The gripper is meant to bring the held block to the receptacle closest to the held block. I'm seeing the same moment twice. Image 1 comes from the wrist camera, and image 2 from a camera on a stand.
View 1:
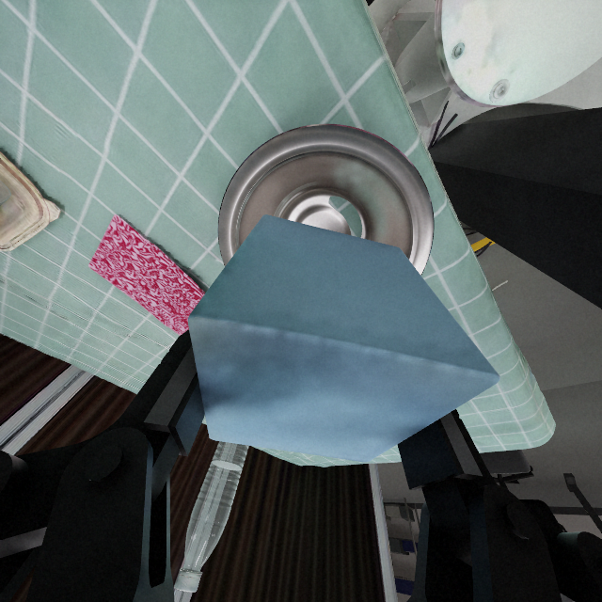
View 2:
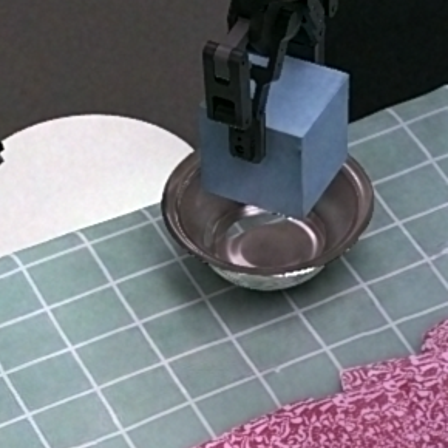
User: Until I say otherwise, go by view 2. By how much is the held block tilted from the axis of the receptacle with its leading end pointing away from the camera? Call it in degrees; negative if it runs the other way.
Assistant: -3
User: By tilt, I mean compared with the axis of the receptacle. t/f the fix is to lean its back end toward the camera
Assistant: true
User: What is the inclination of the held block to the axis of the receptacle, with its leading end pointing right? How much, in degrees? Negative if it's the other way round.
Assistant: -1
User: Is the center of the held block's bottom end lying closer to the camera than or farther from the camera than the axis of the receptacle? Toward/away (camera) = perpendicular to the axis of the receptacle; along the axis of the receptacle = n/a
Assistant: Closer
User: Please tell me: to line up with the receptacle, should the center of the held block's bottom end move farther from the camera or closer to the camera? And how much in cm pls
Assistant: Farther, 0.20 cm
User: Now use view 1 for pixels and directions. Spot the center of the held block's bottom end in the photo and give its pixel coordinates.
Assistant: (315, 290)
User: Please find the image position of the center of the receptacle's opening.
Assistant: (319, 260)
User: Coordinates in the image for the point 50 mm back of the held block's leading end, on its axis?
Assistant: (314, 366)
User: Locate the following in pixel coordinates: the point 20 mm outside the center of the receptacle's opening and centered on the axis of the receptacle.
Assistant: (317, 276)
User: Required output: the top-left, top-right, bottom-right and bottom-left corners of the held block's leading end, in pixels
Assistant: (262, 212), (403, 247), (349, 340), (251, 321)
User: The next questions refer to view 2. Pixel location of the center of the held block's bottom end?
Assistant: (274, 173)
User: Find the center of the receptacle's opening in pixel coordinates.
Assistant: (267, 200)
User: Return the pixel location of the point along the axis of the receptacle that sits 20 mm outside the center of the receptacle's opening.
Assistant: (266, 178)
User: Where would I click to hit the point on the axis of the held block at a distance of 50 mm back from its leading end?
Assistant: (274, 113)
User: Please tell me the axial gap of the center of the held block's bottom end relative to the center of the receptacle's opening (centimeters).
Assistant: 2.58 cm
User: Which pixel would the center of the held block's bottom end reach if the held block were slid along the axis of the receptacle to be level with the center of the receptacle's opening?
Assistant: (275, 202)
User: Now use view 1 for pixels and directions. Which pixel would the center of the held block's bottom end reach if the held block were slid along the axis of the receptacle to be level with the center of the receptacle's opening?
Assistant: (317, 268)
